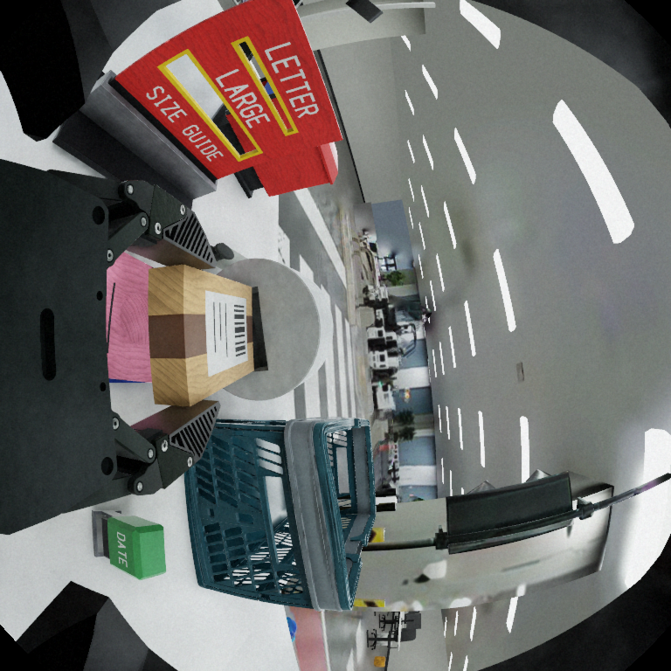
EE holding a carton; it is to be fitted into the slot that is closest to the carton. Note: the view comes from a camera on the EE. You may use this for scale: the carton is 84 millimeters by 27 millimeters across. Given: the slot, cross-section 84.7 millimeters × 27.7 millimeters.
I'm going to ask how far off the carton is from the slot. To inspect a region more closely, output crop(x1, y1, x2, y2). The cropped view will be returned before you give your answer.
crop(80, 220, 300, 440)
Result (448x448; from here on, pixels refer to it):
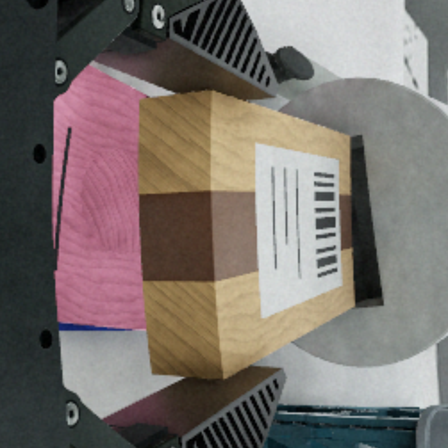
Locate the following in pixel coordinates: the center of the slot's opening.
[347, 223]
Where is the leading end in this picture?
[325, 221]
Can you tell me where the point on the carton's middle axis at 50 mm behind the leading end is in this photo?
[285, 225]
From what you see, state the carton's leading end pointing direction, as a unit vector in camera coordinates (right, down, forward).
[0.03, -0.05, 1.00]
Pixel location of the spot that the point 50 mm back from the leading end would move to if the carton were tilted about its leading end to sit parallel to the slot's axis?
[268, 226]
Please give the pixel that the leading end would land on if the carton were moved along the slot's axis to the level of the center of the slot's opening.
[330, 221]
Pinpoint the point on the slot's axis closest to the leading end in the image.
[343, 223]
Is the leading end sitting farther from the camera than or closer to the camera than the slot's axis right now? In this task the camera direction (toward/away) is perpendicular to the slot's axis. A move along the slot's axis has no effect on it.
farther
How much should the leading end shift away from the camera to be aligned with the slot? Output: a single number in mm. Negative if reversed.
-9.7
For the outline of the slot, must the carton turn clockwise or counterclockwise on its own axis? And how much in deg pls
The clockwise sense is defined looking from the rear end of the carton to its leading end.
counterclockwise, 6°
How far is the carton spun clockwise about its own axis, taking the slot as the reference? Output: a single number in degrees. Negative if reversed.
6
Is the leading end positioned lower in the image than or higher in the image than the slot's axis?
higher
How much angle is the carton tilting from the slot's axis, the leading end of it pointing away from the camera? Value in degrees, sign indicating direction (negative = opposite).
10
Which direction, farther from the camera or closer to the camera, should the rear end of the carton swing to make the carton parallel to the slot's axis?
farther
